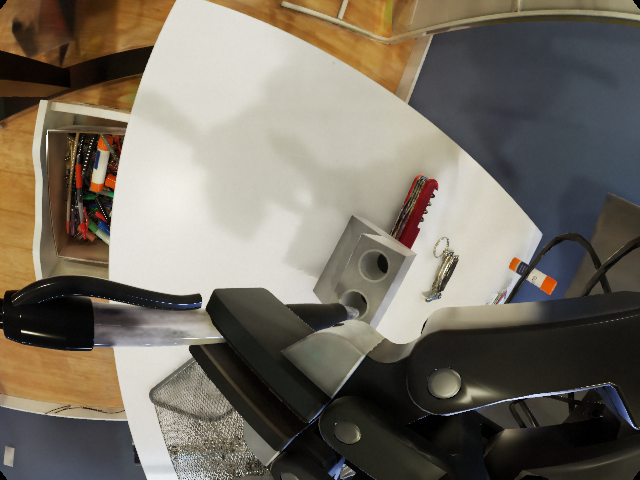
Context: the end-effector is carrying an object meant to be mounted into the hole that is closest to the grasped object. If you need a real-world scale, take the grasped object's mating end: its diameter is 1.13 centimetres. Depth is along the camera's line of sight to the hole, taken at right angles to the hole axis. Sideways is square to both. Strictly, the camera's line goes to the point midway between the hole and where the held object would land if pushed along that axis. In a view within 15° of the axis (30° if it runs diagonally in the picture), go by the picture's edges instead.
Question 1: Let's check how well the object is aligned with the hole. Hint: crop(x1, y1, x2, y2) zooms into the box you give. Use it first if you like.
crop(290, 280, 390, 380)
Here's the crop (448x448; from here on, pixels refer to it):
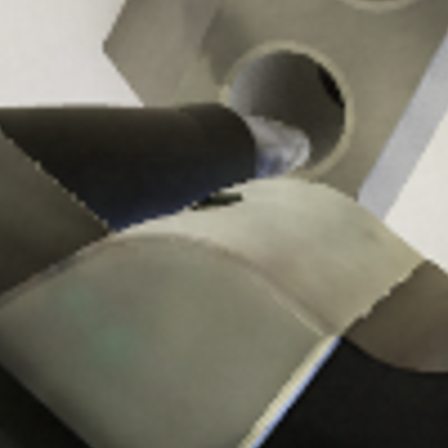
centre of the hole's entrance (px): [285, 112]
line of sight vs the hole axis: 23 deg
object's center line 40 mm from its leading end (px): [91, 170]
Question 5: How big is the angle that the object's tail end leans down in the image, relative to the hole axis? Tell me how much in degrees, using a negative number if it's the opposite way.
-11
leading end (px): [293, 147]
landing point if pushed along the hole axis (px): [295, 145]
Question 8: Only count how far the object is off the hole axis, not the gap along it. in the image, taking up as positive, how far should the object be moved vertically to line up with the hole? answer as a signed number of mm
+4.0 mm
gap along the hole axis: 0.6 mm
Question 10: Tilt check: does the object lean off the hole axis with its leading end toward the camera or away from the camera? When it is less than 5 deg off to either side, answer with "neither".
neither
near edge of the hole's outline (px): [335, 80]
